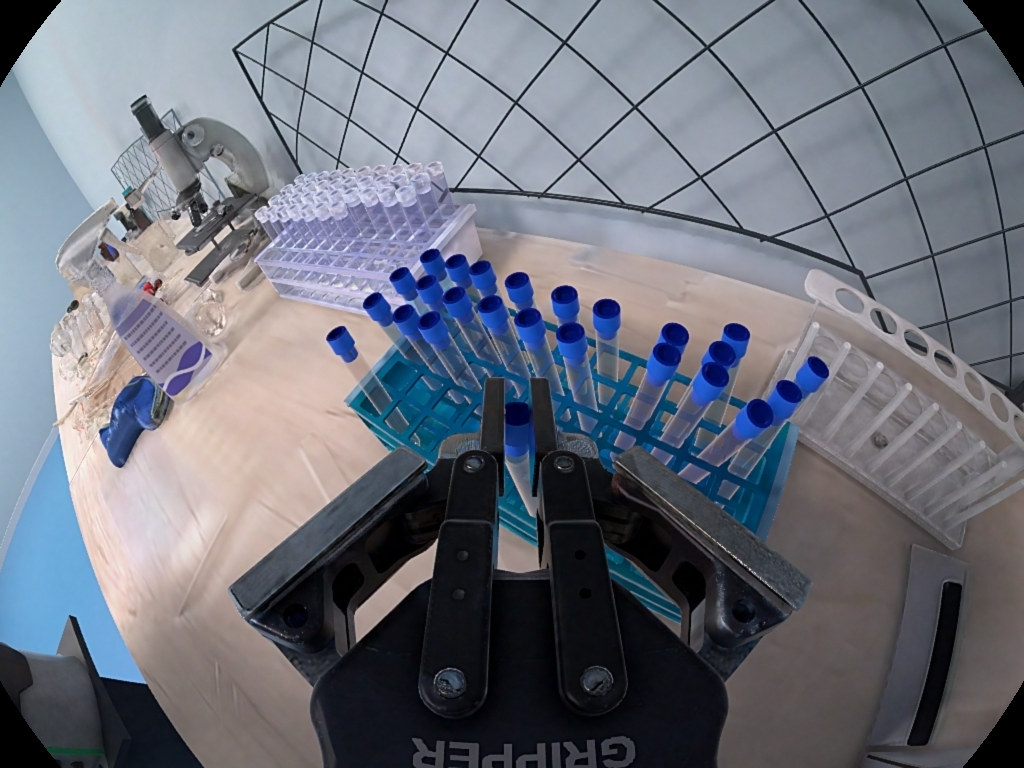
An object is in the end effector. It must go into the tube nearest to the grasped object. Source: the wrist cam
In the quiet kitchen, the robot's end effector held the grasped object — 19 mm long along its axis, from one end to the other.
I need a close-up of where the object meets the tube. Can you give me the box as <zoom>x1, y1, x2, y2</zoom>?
<zoom>460, 390, 560, 490</zoom>
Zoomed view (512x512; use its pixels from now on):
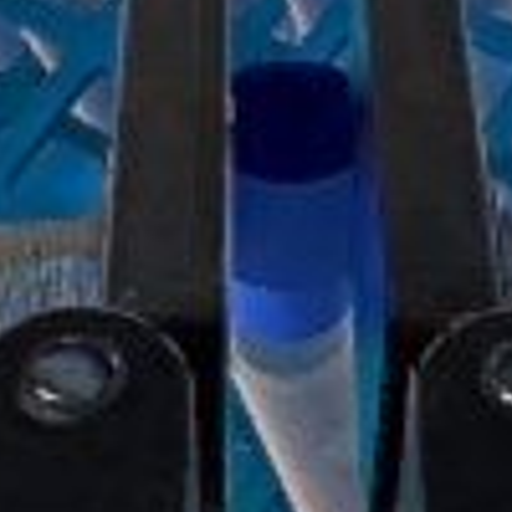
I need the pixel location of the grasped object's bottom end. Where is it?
[288, 301]
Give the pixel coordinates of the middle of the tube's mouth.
[289, 319]
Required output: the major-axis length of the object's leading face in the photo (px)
131
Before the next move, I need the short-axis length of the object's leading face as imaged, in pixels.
95
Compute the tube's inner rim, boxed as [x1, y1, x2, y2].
[227, 263, 352, 377]
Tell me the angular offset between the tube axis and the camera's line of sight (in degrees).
27
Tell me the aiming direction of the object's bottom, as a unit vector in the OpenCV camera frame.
[0.00, 0.79, 0.61]
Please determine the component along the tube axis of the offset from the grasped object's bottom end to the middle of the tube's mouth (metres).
0.0039
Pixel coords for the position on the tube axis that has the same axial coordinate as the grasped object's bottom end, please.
[281, 298]
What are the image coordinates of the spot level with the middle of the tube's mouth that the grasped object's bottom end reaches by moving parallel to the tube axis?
[296, 322]
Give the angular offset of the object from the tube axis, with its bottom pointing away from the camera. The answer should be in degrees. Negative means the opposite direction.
-14
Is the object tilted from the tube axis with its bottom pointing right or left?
Left
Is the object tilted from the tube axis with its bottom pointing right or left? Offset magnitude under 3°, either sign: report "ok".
Left
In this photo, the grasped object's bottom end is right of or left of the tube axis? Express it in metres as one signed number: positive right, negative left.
0.0004
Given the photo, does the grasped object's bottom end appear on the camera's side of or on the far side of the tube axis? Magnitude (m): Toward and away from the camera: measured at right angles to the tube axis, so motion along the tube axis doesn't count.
0.0005 m to the camera's side
